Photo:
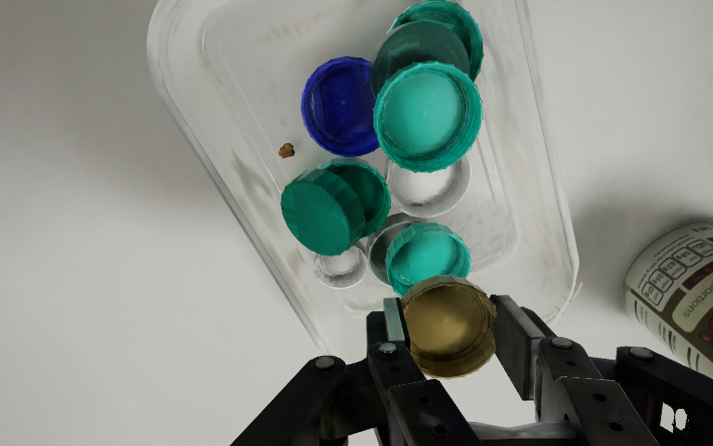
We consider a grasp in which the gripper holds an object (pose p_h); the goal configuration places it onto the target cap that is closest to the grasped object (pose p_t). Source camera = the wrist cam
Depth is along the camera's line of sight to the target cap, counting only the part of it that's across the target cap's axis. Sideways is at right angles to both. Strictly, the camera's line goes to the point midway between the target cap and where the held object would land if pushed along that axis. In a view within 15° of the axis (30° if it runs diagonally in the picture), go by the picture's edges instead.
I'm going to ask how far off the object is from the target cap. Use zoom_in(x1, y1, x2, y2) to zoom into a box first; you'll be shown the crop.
zoom_in(340, 140, 570, 370)
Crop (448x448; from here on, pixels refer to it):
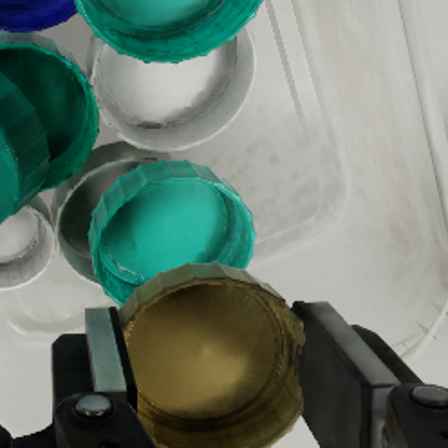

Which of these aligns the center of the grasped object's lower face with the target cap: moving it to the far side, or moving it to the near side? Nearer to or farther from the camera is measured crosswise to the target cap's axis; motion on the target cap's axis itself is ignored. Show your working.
Leading end at (200, 349), target cap at (175, 251)
Gap along the axis ≈ 32.3 mm
Pushed straight on, it lands at (164, 262)
Its miss has a component of 6.9 px to the far side
Scale that way ≈ 3.33 px/mm
Offset = 6.9 / 3.33 = 2.1 mm
So: near side

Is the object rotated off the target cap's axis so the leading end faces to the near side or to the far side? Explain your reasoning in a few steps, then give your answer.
If it were straight, the object would be seen about 43° from end-on
It's seen about 28° from end-on
Its tail end leans 43 - 28 = 15° to the near side, so its leading end points to the far side
So: far side

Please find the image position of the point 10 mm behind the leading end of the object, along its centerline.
(210, 372)

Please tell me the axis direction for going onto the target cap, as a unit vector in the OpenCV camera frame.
[-0.08, -0.44, 0.89]

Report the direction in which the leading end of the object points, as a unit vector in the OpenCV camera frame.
[0.02, -0.21, 0.98]

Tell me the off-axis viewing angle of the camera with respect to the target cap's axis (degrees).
36 degrees

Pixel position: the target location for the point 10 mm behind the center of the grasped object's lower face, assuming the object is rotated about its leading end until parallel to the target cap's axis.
(214, 382)

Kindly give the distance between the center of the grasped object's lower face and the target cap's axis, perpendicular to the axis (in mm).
4.1 mm
